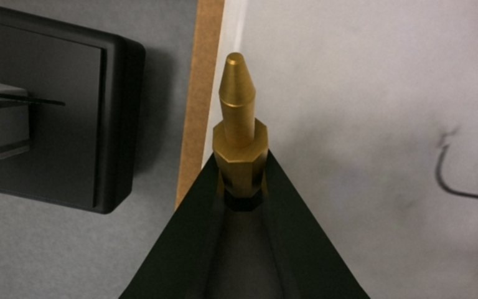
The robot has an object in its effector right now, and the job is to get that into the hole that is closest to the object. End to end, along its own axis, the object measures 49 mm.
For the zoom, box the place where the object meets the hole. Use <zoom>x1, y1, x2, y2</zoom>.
<zoom>140, 80, 350, 290</zoom>
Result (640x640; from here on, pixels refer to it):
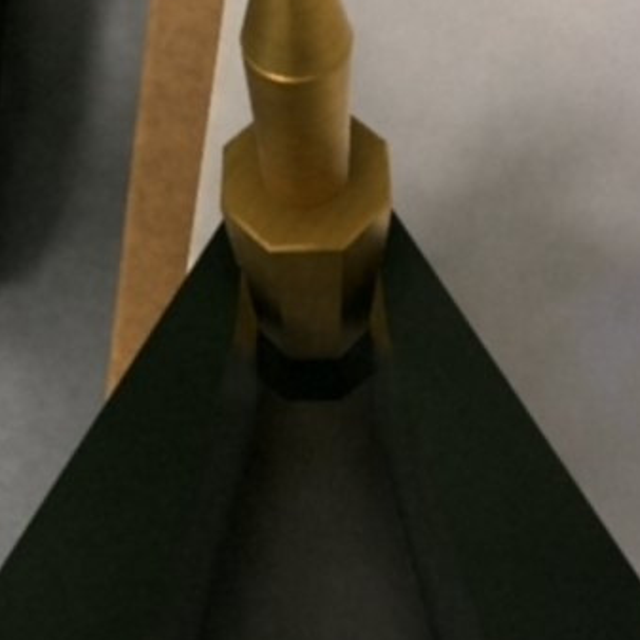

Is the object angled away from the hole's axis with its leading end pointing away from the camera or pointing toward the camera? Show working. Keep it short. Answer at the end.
If it were straight, the object would be seen about 46° from end-on
It's seen about 19° from end-on
Its back end leans 46 - 19 = 27° toward the camera, so its leading end points away from the camera
Answer: away

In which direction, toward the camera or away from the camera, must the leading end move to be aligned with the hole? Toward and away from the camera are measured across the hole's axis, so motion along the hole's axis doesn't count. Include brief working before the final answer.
Leading end at (314, 304), hole at (313, 350)
Gap along the axis ≈ 4.0 mm
Pushed straight in, it lands at (314, 330)
Its miss has a component of 20.1 px away from the camera
Scale that way ≈ 6.85 px/mm
Offset = 20.1 / 6.85 = 2.9 mm
Answer: toward

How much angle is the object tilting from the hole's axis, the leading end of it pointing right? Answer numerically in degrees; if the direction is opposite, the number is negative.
1

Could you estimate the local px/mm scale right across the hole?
9.4

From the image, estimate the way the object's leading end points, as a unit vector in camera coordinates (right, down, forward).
[0.04, 0.45, 0.89]

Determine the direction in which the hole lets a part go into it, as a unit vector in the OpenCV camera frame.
[0.03, 0.80, 0.59]

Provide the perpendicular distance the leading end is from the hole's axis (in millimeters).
2.9 mm
